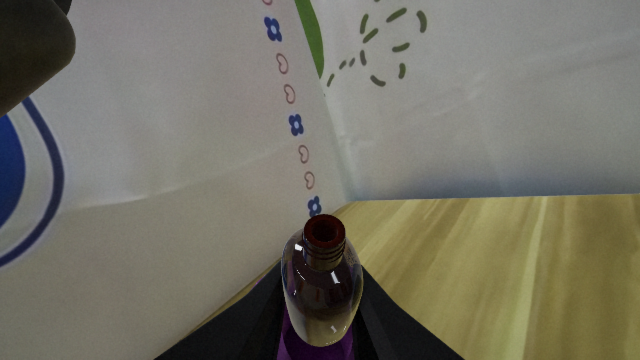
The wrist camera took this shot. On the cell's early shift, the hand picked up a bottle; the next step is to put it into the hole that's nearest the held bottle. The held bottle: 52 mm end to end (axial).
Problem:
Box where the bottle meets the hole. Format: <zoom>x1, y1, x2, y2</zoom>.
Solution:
<zoom>250, 130, 480, 360</zoom>
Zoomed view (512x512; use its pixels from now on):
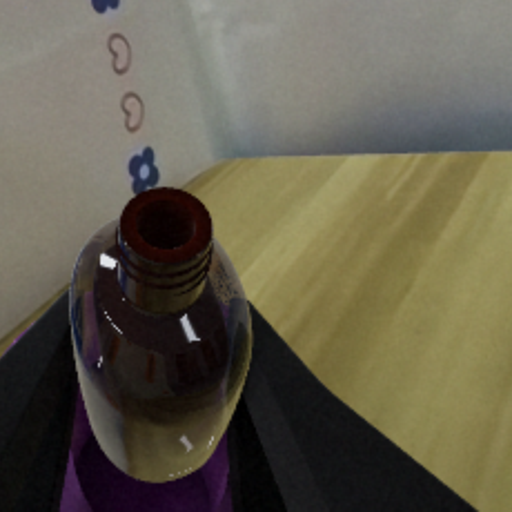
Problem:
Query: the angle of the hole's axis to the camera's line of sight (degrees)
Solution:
24
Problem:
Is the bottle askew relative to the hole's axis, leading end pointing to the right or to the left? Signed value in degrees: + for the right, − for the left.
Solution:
1
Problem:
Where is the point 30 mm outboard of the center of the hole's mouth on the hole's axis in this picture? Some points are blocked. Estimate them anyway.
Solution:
[157, 348]
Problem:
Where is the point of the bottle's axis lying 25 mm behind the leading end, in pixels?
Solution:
[157, 325]
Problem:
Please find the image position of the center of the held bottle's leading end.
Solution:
[151, 389]
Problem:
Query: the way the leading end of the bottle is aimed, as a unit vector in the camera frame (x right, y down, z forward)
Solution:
[-0.04, 0.72, 0.69]
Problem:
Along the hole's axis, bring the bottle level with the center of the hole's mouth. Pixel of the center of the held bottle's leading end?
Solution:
[149, 410]
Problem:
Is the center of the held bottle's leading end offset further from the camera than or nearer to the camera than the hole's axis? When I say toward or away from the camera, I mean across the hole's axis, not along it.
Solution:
further
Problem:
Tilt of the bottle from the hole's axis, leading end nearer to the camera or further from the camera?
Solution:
further
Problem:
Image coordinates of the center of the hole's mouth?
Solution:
[147, 432]
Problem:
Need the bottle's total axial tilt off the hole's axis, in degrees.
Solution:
5
